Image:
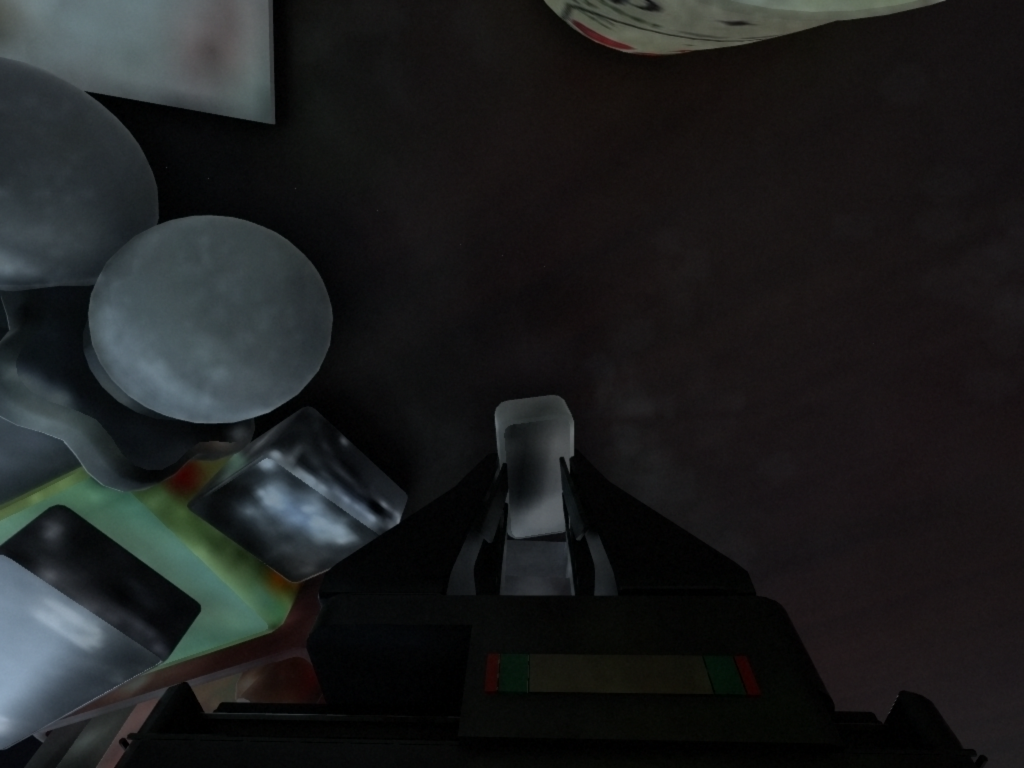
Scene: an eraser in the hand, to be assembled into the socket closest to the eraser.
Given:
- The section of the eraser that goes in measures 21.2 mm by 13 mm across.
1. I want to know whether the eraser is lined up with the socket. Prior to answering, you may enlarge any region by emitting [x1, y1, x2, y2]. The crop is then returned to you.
[390, 340, 670, 620]
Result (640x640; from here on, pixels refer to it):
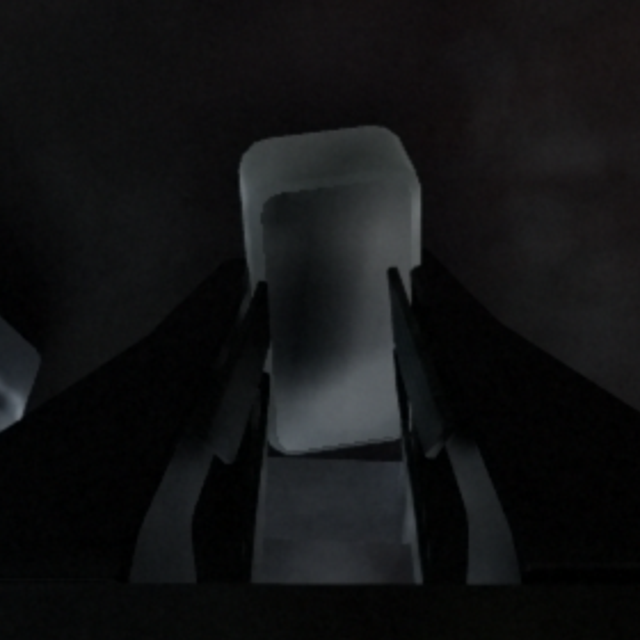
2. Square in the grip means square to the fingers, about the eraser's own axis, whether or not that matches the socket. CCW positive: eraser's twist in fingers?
+10.1°
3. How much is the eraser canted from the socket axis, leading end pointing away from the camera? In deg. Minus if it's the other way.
-0.6
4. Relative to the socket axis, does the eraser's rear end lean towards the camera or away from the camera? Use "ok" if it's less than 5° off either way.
ok
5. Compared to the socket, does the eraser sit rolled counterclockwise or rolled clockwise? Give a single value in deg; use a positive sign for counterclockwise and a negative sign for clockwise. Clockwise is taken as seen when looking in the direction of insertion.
9.9
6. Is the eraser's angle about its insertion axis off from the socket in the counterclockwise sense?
Yes.
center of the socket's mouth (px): (332, 498)
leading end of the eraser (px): (337, 419)
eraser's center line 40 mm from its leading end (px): (325, 168)
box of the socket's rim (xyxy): [246, 456, 418, 544]
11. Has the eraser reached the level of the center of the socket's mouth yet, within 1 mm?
no
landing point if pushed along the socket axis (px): (333, 499)
